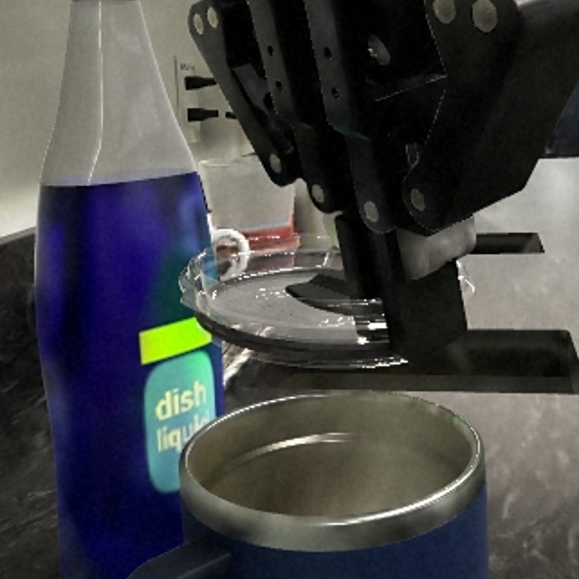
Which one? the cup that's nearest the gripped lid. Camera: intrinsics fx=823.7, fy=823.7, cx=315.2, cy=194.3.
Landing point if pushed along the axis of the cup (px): [331, 419]

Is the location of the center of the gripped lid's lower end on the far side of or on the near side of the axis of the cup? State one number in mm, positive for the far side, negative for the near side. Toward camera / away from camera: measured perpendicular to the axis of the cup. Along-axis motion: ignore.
17
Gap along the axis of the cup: 32 mm
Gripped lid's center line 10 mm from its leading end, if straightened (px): [324, 290]
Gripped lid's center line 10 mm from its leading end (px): [327, 290]
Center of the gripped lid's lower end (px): [326, 321]
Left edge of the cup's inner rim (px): [189, 450]
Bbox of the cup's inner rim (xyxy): [188, 391, 472, 515]
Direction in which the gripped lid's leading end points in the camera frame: [-0.03, 0.99, 0.16]
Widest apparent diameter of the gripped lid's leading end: 259 px
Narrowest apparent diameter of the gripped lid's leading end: 82 px

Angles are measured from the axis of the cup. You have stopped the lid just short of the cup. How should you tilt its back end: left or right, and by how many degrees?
Left, 5°

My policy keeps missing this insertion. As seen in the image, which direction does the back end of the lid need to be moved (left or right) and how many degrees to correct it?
Left, 5 degrees
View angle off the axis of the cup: 66°

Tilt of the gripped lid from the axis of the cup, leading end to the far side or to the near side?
Far side

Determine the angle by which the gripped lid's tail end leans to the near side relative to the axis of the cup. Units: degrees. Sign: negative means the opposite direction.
2
